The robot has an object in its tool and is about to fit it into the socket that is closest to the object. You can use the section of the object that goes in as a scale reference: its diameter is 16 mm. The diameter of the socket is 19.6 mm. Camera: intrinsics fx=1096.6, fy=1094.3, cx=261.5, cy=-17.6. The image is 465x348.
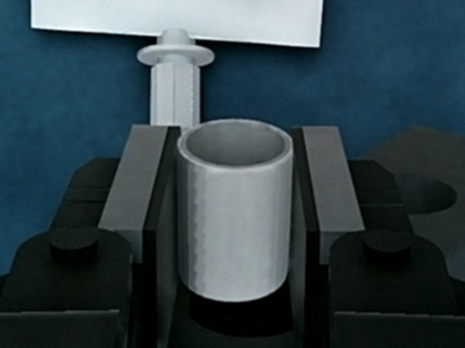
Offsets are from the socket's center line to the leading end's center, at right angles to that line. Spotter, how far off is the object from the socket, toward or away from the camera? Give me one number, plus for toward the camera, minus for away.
+8.4 mm

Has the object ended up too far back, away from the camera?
No

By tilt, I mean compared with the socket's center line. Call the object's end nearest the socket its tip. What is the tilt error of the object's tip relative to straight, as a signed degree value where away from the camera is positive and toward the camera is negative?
+5°

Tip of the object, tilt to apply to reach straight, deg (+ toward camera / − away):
5°

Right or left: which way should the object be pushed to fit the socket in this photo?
It should be pushed to the right.

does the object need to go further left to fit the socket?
no
